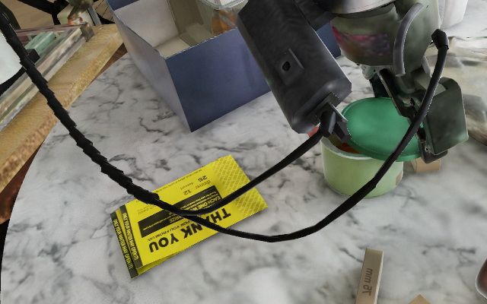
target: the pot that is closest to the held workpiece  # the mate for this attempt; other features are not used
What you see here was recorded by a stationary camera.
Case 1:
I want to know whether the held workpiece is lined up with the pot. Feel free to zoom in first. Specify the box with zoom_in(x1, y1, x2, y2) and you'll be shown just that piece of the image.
zoom_in(227, 0, 487, 260)
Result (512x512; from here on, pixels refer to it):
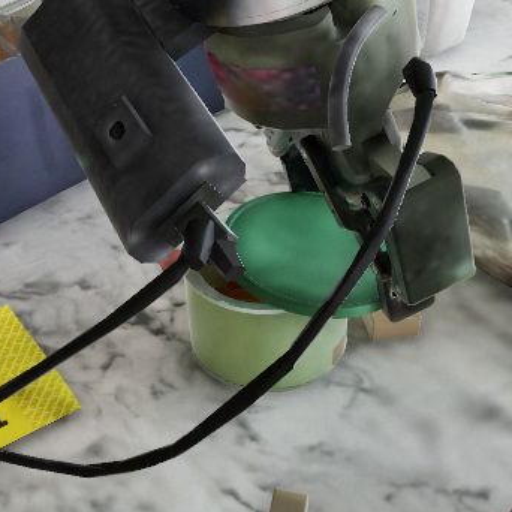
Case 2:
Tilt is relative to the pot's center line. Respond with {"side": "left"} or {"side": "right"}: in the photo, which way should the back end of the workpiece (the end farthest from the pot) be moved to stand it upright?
{"side": "left"}
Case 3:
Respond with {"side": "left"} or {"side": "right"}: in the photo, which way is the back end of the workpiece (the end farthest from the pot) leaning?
{"side": "right"}
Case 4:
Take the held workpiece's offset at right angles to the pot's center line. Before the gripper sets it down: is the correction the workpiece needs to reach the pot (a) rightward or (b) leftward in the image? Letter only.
b
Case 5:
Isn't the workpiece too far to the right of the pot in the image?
Yes
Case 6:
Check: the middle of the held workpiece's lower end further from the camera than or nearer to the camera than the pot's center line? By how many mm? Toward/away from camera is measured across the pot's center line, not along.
12.9 mm nearer
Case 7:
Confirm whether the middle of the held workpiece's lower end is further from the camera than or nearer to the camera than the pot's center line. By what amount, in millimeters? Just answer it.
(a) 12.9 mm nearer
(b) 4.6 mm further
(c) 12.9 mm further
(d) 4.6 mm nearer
a
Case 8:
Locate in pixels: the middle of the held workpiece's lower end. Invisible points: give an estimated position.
[311, 254]
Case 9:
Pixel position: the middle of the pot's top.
[265, 252]
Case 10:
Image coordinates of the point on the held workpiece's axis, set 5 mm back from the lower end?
[313, 246]
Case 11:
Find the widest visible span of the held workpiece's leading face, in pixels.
190
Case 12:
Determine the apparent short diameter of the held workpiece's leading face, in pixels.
114
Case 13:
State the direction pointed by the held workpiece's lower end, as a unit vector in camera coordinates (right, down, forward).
[0.02, 0.72, 0.69]
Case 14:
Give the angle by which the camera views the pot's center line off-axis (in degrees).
49.5
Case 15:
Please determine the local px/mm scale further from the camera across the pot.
1.3
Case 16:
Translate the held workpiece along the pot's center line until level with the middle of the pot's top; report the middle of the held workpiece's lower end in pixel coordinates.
[311, 269]
